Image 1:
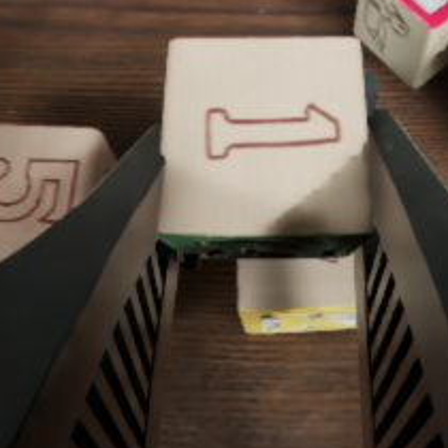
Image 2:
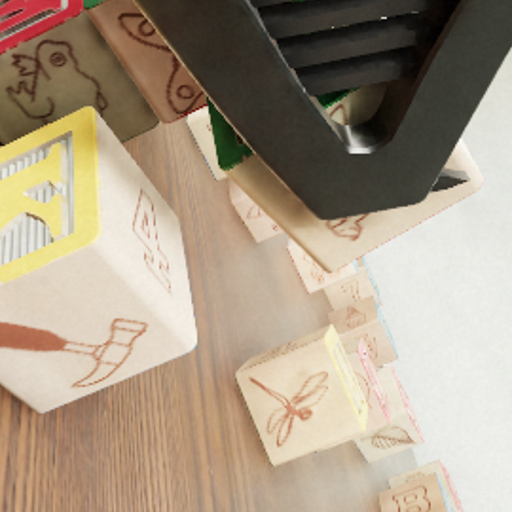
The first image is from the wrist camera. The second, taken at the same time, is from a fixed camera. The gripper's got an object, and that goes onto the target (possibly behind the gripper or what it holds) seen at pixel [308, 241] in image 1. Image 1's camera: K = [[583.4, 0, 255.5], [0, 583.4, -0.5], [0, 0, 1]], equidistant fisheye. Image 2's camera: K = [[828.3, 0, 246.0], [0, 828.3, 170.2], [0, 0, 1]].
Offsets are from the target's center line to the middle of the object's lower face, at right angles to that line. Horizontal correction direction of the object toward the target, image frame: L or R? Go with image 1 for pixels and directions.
R
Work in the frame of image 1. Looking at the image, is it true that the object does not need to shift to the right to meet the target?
No
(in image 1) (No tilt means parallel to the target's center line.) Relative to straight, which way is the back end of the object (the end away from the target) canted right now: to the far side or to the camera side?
Camera side
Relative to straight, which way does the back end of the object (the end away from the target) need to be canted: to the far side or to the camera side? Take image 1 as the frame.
Far side
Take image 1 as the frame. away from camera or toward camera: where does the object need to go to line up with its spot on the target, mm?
toward camera, 5.8 mm
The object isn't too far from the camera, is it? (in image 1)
Yes, it is.
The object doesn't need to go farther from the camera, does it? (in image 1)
No, it doesn't.
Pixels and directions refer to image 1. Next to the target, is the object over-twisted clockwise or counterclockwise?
clockwise
